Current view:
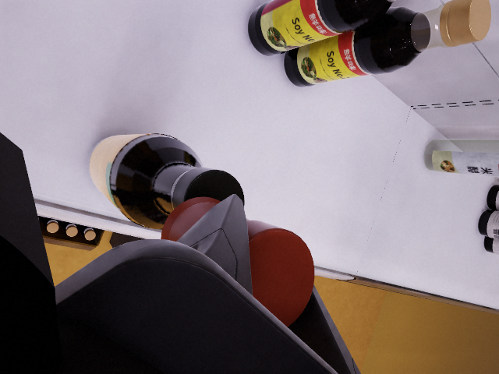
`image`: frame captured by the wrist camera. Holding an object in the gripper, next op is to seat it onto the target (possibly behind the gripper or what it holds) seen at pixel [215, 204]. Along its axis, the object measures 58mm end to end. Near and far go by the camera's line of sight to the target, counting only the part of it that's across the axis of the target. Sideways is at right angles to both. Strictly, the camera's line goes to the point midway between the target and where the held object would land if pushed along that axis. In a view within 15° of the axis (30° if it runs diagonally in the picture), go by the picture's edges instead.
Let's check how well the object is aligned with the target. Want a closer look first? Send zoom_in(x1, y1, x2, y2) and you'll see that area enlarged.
zoom_in(90, 140, 310, 360)
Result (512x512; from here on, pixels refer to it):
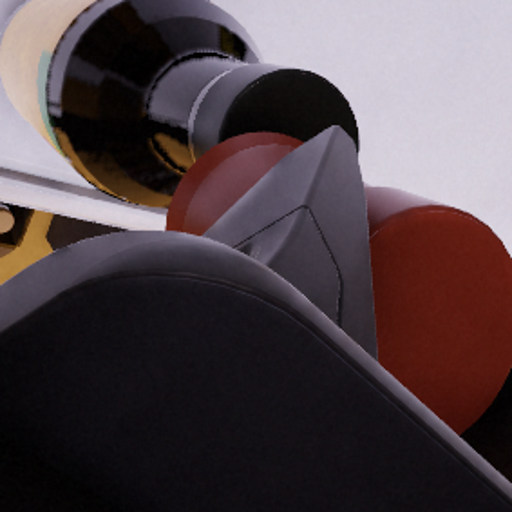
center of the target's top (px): (293, 150)
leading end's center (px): (262, 231)
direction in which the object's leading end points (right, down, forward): [-0.50, -0.10, 0.86]
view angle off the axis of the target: 28 deg
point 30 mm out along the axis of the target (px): (369, 182)
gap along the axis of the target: 8.2 mm
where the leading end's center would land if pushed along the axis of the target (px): (245, 219)
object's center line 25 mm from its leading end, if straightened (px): (323, 273)
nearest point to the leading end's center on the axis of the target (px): (311, 158)
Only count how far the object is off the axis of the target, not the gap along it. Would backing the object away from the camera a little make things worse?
No
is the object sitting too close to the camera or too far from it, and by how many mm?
too close to the camera, 1.6 mm
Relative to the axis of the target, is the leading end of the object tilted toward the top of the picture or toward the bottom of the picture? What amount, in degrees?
1 deg down
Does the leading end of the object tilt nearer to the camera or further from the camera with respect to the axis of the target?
further
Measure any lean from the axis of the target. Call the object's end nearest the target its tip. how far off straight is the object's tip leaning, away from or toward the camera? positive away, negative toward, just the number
+3°
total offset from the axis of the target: 16.9 mm
